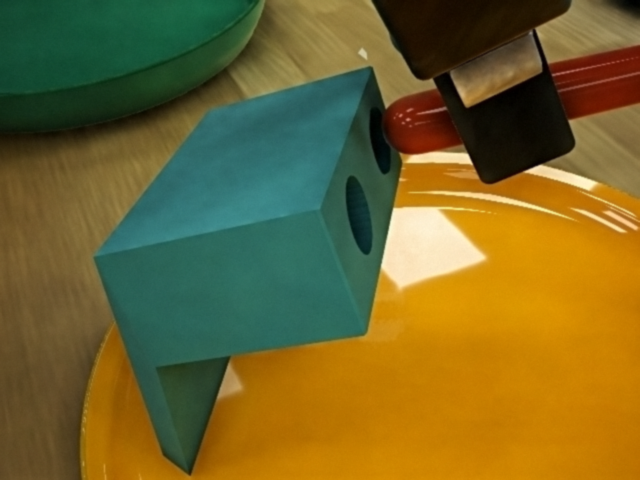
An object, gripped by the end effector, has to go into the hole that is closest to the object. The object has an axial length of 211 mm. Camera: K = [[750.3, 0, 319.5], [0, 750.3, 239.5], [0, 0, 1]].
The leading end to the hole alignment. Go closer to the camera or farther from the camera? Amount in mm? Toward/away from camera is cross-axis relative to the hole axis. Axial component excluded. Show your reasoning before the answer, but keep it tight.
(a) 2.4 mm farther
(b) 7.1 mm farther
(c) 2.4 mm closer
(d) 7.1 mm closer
Leading end at (382, 131), hole at (380, 140)
Gap along the axis ≈ 0.4 mm
Pushed straight in, it lands at (380, 132)
Its miss has a component of 2.3 px farther from the camera
Scale that way ≈ 0.96 px/mm
Offset = 2.3 / 0.96 = 2.4 mm
Answer: c

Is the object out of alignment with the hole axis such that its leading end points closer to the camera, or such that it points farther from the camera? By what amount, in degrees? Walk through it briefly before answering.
If it were straight, the object would be seen about 77° from end-on
It's seen about 91° from end-on
Its tail end leans 91 - 77 = 14° farther from the camera, so its leading end points closer to the camera
Answer: closer, 14 deg

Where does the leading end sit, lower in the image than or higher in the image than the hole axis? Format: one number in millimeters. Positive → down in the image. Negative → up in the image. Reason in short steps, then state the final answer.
Leading end at (382, 131), hole at (380, 140)
Gap along the axis ≈ 0.4 mm
Pushed straight in, it lands at (380, 132)
Its miss has a component of 7.9 px up in the image
Scale that way ≈ 4.36 px/mm
Offset = 7.9 / 4.36 = 1.8 mm
Answer: -1.8

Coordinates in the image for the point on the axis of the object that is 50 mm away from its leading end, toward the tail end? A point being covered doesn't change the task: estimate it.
(600, 81)

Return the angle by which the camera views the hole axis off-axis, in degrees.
77 deg

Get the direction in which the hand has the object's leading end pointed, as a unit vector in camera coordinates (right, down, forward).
[-0.97, 0.21, 0.10]

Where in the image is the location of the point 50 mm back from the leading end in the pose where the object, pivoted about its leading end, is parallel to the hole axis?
(609, 77)

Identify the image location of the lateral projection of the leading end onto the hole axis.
(382, 139)

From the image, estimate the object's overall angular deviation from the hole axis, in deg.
13 deg
